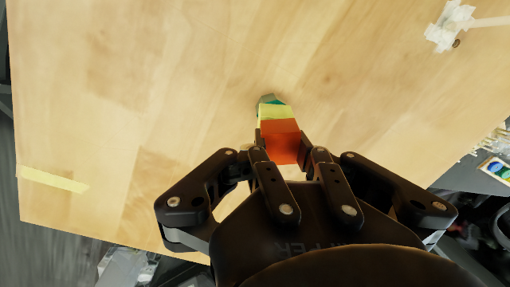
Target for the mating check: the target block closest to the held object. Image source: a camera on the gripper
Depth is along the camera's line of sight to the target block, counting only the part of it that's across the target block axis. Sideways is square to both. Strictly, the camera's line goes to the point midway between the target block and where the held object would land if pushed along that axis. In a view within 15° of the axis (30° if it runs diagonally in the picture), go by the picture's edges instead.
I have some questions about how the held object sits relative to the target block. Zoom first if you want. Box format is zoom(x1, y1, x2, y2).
zoom(220, 80, 320, 180)
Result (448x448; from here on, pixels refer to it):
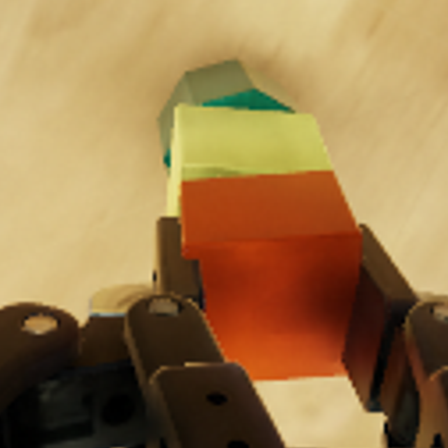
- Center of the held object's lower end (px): [257, 240]
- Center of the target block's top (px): [251, 229]
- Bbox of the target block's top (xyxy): [168, 163, 338, 289]
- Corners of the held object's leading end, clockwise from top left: [178, 178], [336, 167], [328, 296], [185, 306]
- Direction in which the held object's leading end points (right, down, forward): [-0.03, -0.54, 0.84]
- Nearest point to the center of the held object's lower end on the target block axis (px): [255, 240]
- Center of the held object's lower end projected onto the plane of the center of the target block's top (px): [253, 229]
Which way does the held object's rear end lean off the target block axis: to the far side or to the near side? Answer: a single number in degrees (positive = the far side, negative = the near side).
5
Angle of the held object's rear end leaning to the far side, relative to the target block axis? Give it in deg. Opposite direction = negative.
5
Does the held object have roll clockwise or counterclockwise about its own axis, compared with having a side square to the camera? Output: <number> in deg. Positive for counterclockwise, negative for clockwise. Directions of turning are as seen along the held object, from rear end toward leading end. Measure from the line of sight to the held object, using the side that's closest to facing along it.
-14
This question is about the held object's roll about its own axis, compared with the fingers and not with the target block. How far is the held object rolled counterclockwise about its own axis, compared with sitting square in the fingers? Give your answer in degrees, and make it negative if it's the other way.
7
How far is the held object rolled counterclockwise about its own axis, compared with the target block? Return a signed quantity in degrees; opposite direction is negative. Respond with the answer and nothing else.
9
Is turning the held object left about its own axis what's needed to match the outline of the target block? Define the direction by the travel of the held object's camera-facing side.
No
